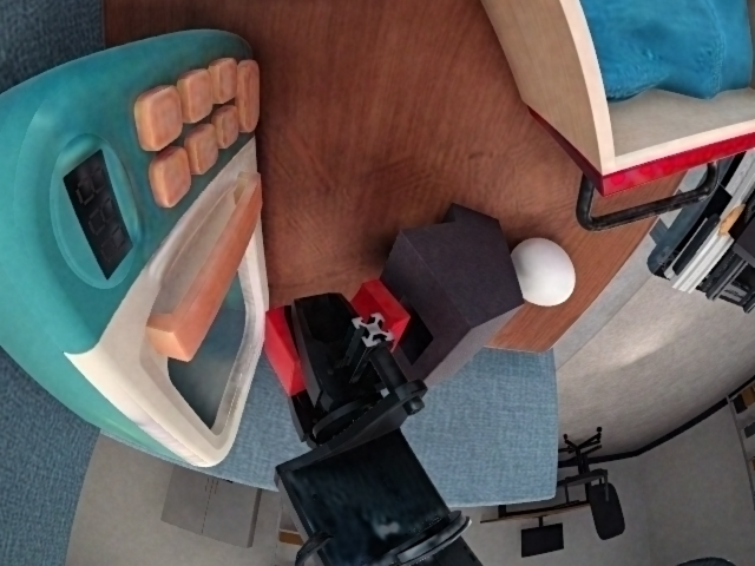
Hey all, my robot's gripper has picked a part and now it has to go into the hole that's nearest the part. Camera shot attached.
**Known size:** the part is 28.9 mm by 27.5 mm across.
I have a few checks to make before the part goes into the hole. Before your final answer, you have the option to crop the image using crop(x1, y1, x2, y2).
crop(220, 170, 510, 460)
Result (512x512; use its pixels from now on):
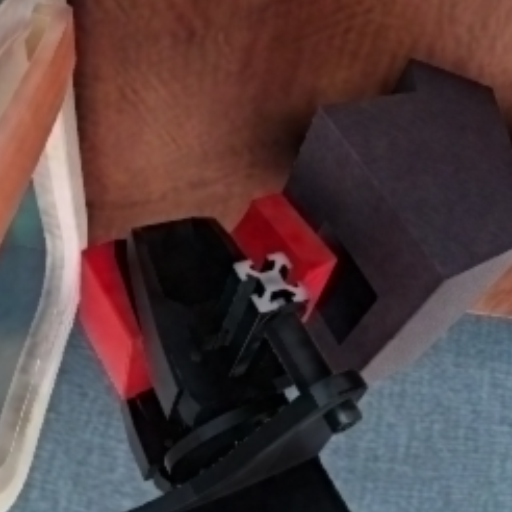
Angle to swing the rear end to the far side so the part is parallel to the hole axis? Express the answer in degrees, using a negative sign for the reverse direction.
5
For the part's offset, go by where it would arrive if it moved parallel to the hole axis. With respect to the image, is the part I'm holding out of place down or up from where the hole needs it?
up
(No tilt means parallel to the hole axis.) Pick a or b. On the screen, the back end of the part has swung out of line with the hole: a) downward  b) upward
a
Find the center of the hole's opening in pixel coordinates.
(333, 285)
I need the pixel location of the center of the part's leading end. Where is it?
(293, 258)
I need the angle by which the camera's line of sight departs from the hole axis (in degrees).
57
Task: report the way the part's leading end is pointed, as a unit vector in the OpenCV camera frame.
[0.78, -0.23, 0.58]
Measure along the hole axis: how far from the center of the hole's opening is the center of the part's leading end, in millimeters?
11 mm
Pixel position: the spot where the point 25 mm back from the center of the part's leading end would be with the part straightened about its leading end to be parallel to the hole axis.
(216, 282)
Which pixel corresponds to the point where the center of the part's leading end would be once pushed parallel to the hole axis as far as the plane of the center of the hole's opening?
(322, 248)
